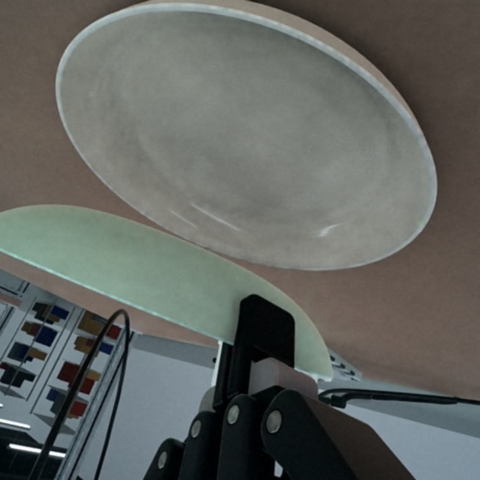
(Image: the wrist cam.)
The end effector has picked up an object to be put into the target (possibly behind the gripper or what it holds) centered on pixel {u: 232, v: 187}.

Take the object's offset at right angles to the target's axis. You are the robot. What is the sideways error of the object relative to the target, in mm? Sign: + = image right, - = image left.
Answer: -11.8 mm
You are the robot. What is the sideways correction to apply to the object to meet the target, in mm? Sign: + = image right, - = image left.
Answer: +11.8 mm
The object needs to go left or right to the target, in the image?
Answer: Right
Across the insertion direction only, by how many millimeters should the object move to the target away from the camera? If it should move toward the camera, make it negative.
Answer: -28.7 mm
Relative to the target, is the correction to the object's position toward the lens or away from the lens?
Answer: Toward the lens
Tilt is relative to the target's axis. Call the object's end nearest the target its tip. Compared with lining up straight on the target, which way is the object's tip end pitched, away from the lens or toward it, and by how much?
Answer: Toward the lens, 12°
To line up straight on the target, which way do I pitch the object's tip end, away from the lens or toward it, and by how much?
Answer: Away from the lens, 12°
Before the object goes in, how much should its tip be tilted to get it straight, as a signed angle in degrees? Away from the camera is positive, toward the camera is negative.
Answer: +12°
